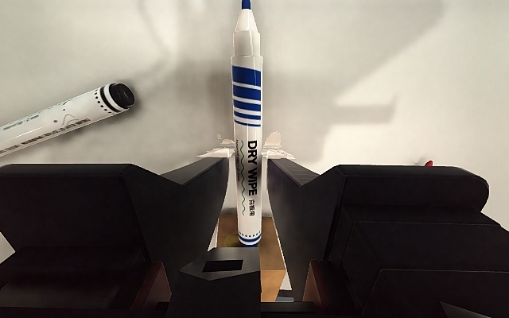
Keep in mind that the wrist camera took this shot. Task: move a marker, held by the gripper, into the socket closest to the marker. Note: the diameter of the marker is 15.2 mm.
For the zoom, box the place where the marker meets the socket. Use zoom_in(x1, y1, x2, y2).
zoom_in(190, 140, 330, 280)
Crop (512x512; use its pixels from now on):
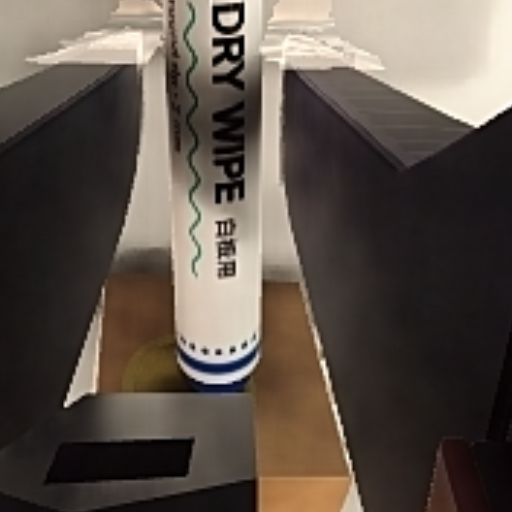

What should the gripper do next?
Swing the marker's rear end 11° right and 3° towards the camera, pivoting on its leading end. Move the marker 5 mm left. Then guide it straight in.
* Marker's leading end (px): (218, 371)
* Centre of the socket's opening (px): (189, 386)
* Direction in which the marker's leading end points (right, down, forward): [0.00, 0.93, 0.37]
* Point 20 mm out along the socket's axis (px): (206, 308)
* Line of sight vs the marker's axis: 45°
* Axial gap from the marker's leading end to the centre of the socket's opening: 4 mm
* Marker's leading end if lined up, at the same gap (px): (193, 370)
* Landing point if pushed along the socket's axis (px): (214, 387)
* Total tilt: 11°
